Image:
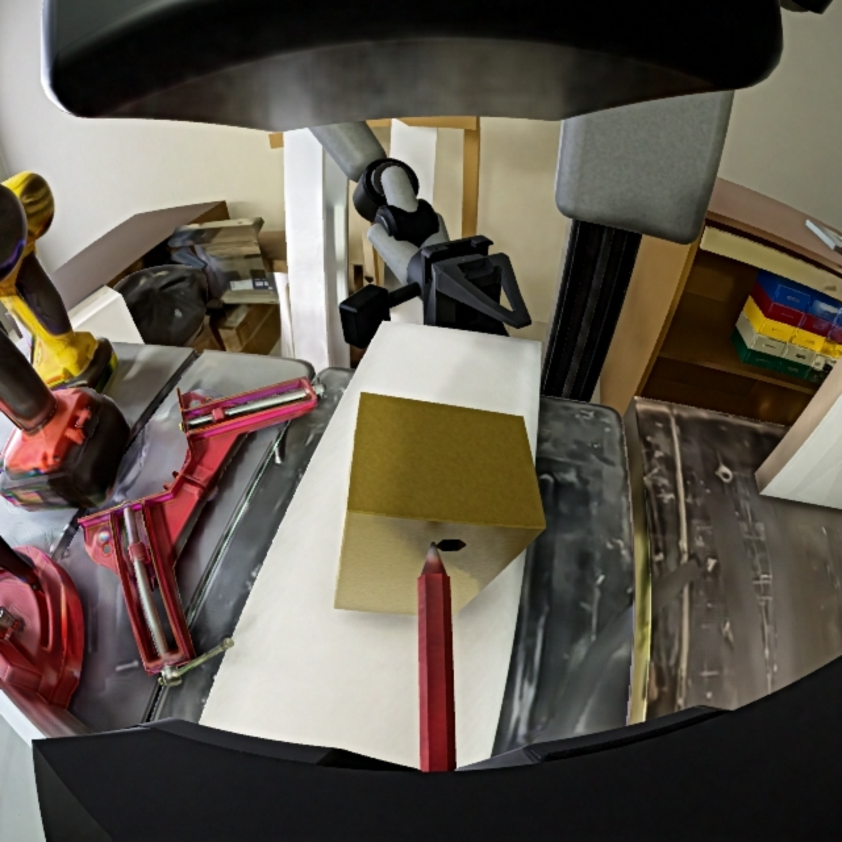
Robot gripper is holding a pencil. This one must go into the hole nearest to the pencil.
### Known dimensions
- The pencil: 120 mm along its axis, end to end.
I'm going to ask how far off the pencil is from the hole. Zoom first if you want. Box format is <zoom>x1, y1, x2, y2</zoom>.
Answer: <zoom>340, 520, 500, 680</zoom>
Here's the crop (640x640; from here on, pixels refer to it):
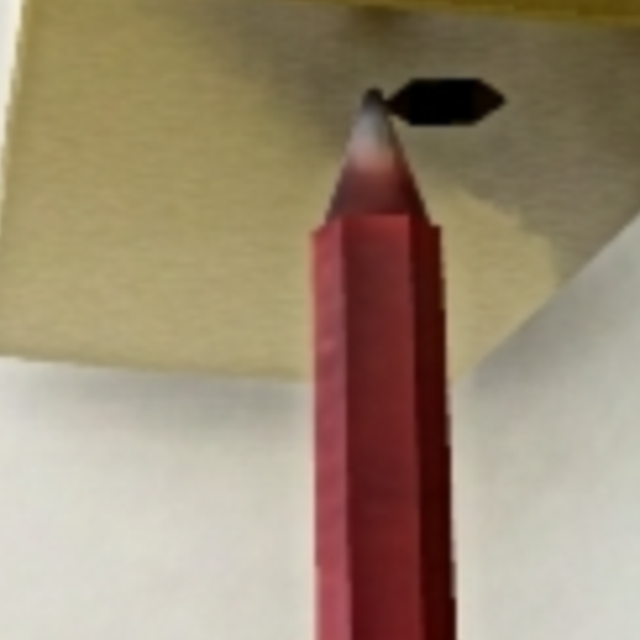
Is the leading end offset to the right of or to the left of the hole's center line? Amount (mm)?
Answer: 5 mm left
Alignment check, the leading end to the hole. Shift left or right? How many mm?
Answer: 5 mm right
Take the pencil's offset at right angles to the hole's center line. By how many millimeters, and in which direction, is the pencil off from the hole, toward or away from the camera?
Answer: 6 mm toward the camera
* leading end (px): x=372, y=86
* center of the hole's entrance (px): x=444, y=103
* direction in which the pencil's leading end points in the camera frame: [-0.01, -0.81, 0.59]
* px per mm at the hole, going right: 14.2
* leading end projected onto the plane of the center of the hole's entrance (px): x=372, y=67
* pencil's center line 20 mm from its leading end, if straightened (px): x=379, y=373
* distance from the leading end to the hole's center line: 8 mm
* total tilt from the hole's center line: 6°
